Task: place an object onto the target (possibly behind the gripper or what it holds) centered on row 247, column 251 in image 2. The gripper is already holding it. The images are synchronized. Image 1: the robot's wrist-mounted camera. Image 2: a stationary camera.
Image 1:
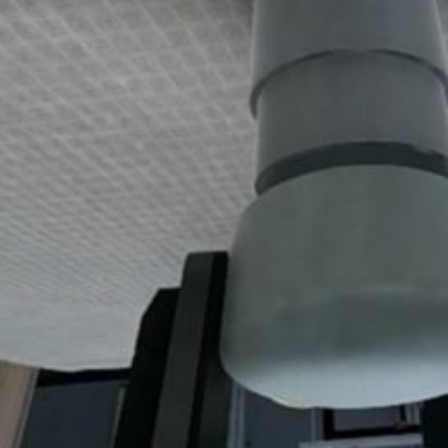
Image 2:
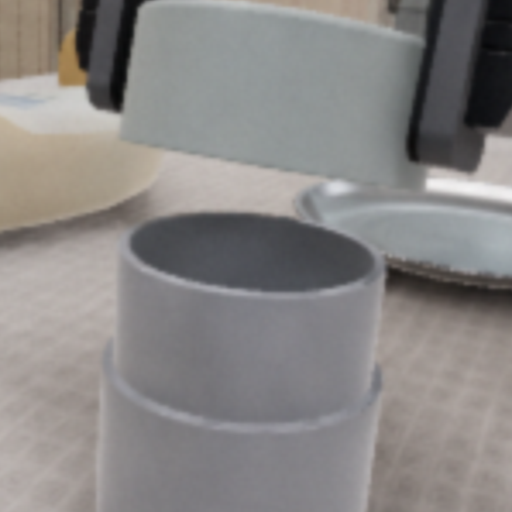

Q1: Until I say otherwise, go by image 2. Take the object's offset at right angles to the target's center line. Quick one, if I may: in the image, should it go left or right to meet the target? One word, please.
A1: left

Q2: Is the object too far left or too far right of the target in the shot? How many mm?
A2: Right, 2 mm

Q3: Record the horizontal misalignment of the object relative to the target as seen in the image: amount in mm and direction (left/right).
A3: 2 mm right

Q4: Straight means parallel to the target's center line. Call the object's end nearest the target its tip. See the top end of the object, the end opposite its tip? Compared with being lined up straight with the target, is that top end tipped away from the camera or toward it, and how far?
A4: Away from the camera, 11 degrees.

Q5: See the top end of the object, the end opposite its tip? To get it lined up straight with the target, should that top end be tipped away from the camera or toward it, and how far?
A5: Toward the camera, 11 degrees.

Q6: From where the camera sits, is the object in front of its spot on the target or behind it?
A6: behind

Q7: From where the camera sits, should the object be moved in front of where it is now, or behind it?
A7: in front

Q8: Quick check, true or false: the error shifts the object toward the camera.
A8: False

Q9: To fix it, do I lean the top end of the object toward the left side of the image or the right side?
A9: Left side
